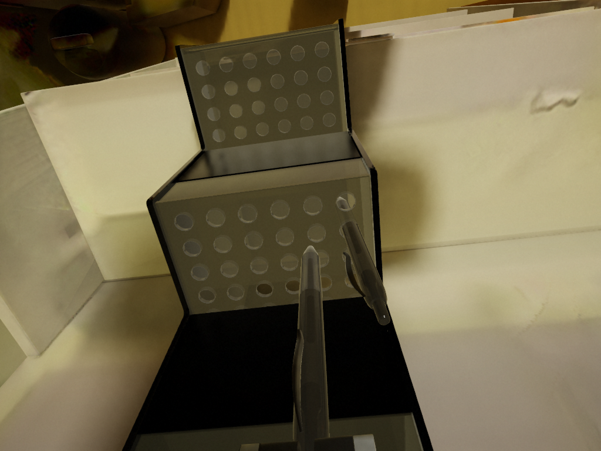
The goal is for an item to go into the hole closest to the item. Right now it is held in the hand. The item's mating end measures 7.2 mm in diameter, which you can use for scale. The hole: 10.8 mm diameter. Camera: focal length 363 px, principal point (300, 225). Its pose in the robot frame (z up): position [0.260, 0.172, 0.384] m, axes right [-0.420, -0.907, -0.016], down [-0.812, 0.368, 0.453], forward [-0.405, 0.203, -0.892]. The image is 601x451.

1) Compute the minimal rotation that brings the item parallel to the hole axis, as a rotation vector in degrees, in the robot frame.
[-2, -5, 0]

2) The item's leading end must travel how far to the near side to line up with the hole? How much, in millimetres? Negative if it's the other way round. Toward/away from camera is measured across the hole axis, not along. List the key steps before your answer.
Leading end at (310, 247), hole at (316, 234)
Gap along the axis ≈ 15.9 mm
Pushed straight in, it lands at (310, 235)
Its miss has a component of 0.8 px to the far side
Scale that way ≈ 1.39 px/mm
Offset = 0.8 / 1.39 = 0.6 mm
Answer: 0.6

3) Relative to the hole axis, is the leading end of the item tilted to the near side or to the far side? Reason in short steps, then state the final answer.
Leading end at (310, 247)
50 mm back along its center line: (310, 292)
If it were straight, that would be at (311, 301)
The difference has a component of 8.3 px to the near side
At about 1.7 px/mm, that's 8.3 / 1.7 = 4.9 mm
Its back end leans asin(4.9 / 50) = 6° that way, so its leading end points to the far side
Answer: far side

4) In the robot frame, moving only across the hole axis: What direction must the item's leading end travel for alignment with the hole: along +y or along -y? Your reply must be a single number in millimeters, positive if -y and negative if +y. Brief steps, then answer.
Move right ≈ 4.0 mm, along [-0.38, -0.93, 0.00]
Move to the far side ≈ -0.5 mm, along [-0.93, 0.38, 0.00]
y: 4.0 × -0.93 + -0.5 × 0.38 = -3.9 mm
Answer: 3.9

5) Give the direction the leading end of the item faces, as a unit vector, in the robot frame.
[-0.09, 0.03, -1.00]

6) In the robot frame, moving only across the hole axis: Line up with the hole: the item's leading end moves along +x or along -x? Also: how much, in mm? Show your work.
Move right ≈ 4.0 mm, along [-0.38, -0.93, 0.00]
Move to the far side ≈ -0.5 mm, along [-0.93, 0.38, 0.00]
x: 4.0 × -0.38 + -0.5 × -0.93 = -1.1 mm
Answer: 1.1 mm -x

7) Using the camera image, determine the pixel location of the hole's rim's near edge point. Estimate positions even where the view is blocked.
(316, 226)

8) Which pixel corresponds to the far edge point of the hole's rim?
(316, 241)

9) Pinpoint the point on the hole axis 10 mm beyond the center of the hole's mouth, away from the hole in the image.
(317, 241)
